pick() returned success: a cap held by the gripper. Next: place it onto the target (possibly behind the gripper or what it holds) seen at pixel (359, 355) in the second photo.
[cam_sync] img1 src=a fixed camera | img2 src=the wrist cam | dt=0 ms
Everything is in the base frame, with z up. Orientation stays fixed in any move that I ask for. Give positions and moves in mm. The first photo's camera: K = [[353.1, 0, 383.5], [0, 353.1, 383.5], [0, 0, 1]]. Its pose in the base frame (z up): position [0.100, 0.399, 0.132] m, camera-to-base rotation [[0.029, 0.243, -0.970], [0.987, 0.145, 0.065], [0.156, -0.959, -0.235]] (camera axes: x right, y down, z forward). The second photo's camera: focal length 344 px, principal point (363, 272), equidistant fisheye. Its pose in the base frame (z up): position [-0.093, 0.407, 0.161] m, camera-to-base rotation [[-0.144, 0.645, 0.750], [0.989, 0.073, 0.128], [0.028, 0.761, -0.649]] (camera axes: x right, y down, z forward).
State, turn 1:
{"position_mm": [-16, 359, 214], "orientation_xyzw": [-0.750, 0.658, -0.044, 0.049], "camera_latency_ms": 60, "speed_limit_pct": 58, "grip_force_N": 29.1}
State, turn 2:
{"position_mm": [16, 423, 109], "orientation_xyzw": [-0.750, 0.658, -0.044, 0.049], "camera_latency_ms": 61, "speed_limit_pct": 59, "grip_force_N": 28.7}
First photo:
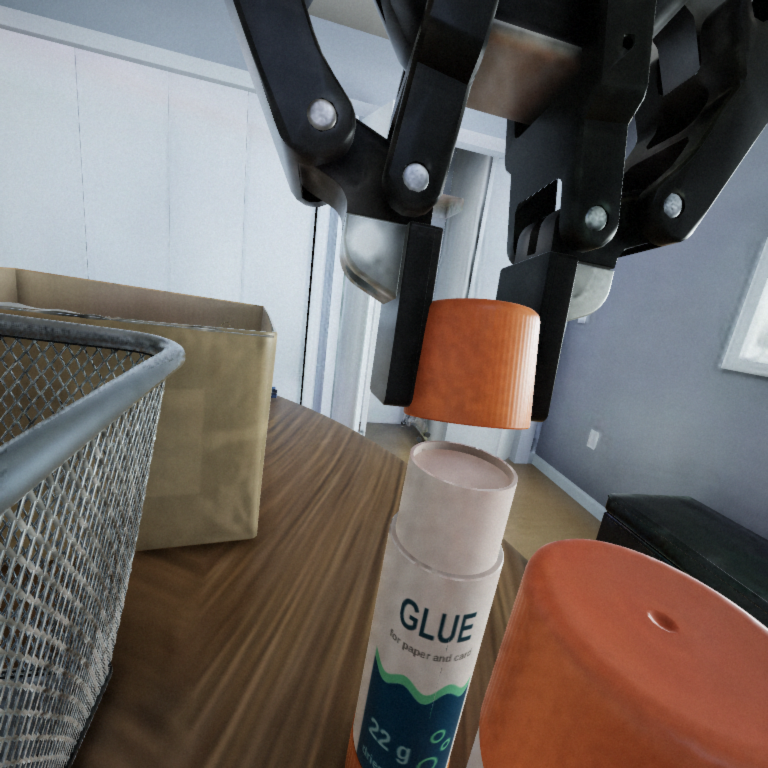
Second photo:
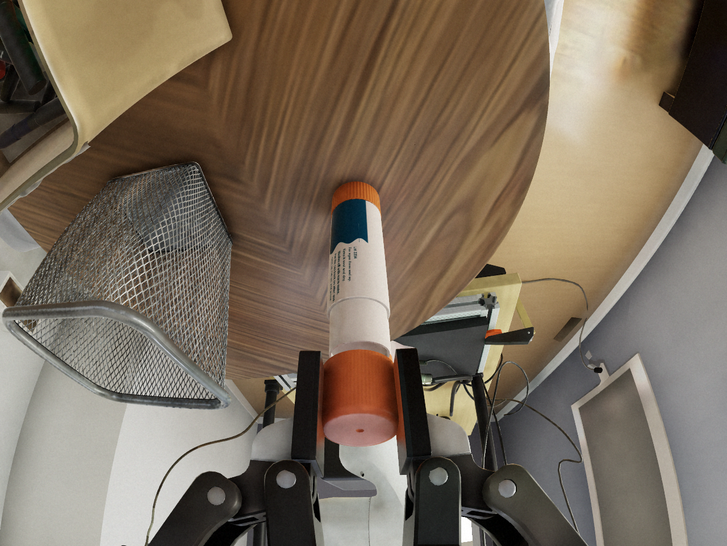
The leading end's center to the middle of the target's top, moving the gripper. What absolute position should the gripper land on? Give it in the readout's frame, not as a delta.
[19, 424, 100]
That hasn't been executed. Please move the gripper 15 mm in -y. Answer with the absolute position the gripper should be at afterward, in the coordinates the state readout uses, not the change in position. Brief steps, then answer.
Now at [16, 423, 109]
Move by [0, -15, 0]
x: 16 + 0 = 16
y: 423 - 15 = 408
z: 109 + 0 = 109
Final answer: [16, 408, 109]
